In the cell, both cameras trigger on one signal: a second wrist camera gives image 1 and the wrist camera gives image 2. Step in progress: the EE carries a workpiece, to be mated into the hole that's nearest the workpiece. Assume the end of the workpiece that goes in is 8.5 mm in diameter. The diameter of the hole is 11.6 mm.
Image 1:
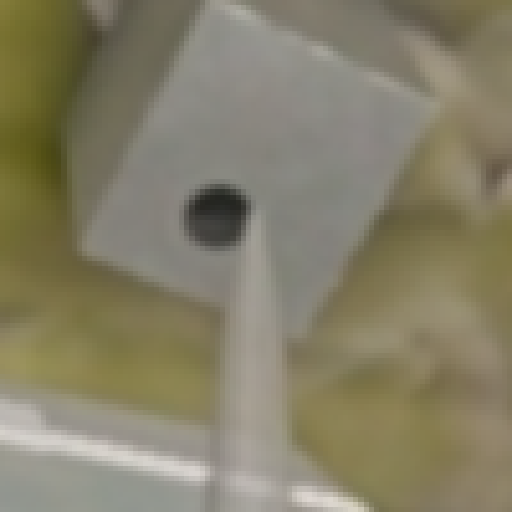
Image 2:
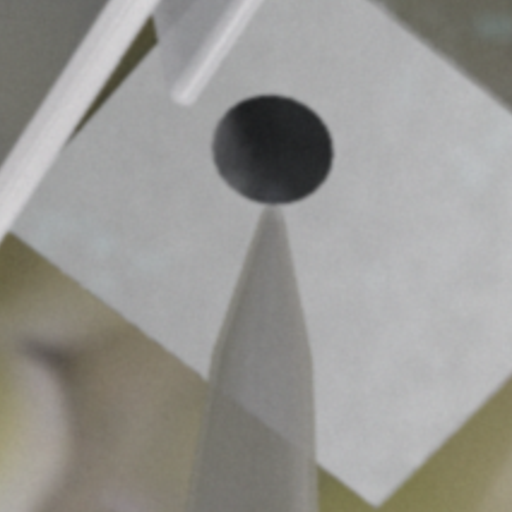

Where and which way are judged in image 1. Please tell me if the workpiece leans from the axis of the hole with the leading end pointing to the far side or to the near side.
far side
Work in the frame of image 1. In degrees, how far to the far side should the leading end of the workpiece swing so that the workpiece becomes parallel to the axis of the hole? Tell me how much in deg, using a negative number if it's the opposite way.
-5
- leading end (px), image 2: [272, 213]
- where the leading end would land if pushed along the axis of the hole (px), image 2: [273, 207]
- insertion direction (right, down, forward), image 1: [-0.21, -0.54, 0.82]
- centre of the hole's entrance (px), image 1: [218, 217]
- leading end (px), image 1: [254, 212]
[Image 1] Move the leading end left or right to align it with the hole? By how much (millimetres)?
left, 6.1 mm
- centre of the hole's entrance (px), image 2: [272, 150]
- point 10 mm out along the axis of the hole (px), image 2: [261, 197]
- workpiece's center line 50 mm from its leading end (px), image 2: [256, 439]
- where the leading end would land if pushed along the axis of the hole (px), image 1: [253, 208]
